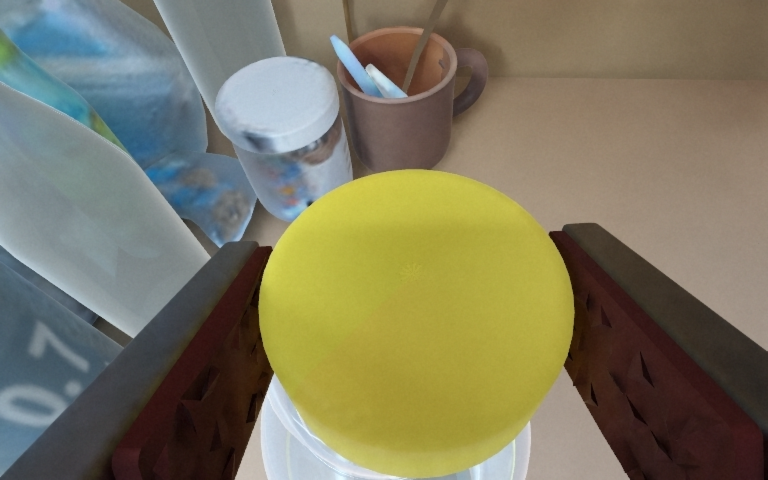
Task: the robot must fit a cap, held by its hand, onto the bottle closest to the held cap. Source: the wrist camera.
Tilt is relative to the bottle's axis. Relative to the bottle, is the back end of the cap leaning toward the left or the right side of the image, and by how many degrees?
Toward the right side, 2 degrees
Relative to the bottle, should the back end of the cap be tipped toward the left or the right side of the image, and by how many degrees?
Toward the left side, 2 degrees
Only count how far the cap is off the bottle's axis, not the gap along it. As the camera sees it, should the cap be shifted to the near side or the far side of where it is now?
the far side
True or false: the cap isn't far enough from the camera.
True
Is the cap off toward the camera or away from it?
toward
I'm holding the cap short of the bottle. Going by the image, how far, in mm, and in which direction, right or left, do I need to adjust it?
6.2 mm, left
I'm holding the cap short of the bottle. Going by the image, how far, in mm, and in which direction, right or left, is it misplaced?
6.2 mm, right
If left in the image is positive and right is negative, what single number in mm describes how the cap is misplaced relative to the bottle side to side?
-6.2 mm
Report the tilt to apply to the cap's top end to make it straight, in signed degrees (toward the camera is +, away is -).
+3°
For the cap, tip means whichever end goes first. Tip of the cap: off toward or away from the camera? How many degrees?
Toward, 3°
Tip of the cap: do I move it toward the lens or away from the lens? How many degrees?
Away from the lens, 3°
